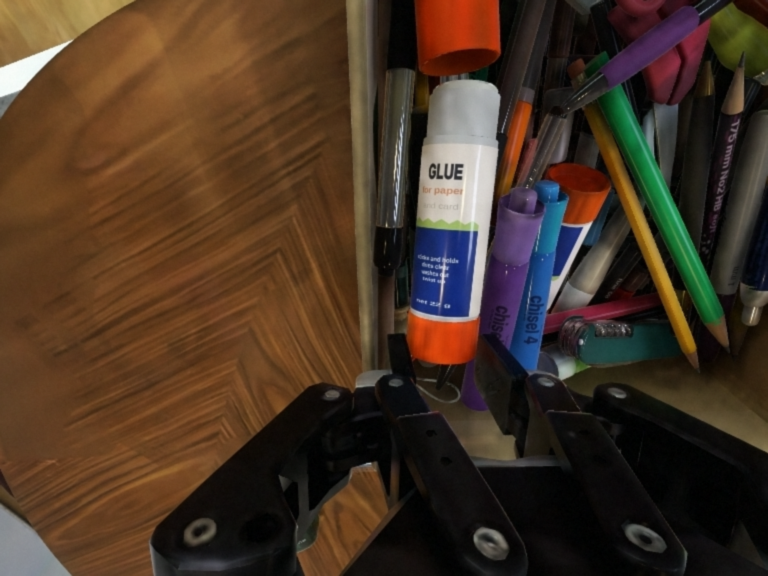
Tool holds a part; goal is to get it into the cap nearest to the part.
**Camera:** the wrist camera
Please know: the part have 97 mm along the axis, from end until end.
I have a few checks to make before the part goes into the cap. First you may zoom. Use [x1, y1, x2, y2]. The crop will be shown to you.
[230, 0, 610, 380]
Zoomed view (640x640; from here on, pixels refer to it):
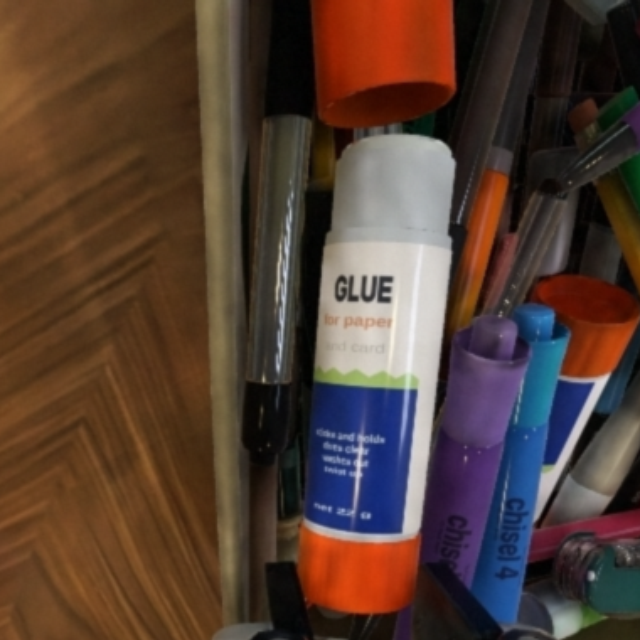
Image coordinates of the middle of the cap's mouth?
[385, 106]
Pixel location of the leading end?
[396, 149]
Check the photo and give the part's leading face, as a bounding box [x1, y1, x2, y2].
[342, 131, 452, 164]
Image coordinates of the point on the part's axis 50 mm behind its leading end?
[377, 394]
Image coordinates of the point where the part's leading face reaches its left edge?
[342, 149]
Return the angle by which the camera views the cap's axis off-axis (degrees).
73.5°
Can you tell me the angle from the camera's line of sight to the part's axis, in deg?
73.7°
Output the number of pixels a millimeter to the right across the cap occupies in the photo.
5.1
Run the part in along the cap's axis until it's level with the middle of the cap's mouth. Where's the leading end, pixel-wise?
[393, 104]
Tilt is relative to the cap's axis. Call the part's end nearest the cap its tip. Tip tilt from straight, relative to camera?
2.8° away from the camera.
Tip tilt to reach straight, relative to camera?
2.8° toward the camera.
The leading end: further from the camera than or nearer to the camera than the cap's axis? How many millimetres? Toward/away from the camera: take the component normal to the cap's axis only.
0 mm
